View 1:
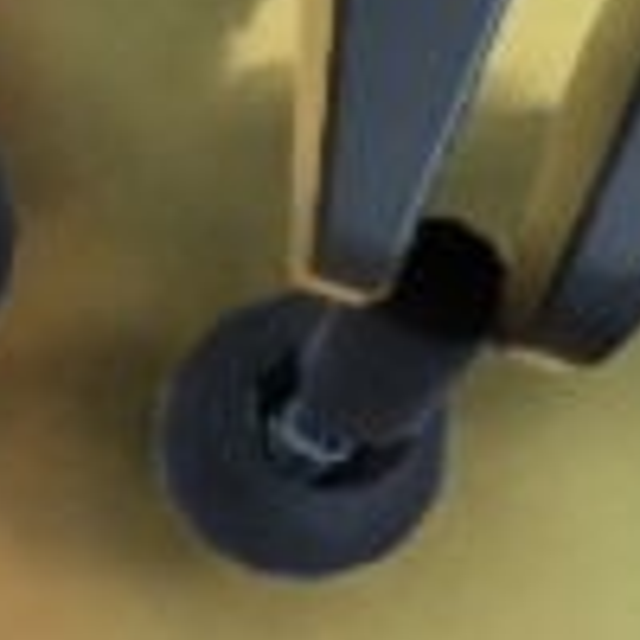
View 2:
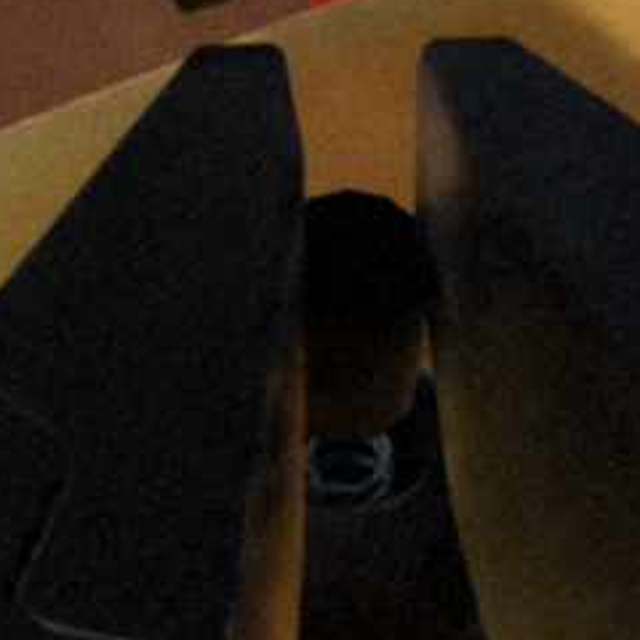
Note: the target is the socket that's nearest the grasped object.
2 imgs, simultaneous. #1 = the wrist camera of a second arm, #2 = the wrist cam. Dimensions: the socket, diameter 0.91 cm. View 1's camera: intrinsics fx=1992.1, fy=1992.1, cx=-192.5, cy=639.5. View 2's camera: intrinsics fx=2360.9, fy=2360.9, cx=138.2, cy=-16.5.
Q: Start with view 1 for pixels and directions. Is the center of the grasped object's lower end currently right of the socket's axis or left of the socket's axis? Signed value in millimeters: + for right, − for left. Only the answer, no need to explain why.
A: 0.3
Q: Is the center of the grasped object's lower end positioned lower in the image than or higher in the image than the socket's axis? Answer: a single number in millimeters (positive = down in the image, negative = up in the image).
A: -0.3
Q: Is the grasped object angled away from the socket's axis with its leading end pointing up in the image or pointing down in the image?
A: down
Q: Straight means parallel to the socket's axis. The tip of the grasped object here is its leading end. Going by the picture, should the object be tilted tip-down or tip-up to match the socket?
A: tip-up
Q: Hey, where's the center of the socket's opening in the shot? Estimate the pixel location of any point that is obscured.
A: (333, 410)
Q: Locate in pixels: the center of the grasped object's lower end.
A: (365, 385)
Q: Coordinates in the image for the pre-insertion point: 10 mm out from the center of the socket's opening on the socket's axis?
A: (385, 371)
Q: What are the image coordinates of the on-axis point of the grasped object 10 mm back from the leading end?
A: (421, 302)
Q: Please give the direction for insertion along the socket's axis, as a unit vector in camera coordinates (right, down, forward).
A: [-0.02, 0.10, 1.00]
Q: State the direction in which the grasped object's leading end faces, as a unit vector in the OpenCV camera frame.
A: [-0.02, 0.30, 0.95]
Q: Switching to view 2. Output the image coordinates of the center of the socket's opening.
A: (347, 435)
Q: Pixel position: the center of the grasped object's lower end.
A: (340, 379)
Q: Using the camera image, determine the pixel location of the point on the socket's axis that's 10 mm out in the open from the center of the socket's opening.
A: (339, 312)
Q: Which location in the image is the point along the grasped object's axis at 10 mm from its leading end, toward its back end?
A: (349, 281)
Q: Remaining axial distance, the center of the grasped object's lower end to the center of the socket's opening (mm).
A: 5.2 mm
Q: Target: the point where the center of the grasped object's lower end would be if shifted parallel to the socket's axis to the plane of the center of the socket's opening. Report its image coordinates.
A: (344, 442)
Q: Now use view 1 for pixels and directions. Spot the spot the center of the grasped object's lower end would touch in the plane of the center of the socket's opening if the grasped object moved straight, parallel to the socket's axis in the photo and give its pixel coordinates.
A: (338, 405)
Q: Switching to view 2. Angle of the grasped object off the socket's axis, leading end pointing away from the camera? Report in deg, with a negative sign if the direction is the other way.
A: 11
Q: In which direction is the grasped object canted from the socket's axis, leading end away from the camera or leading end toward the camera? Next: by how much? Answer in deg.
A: away, 11°
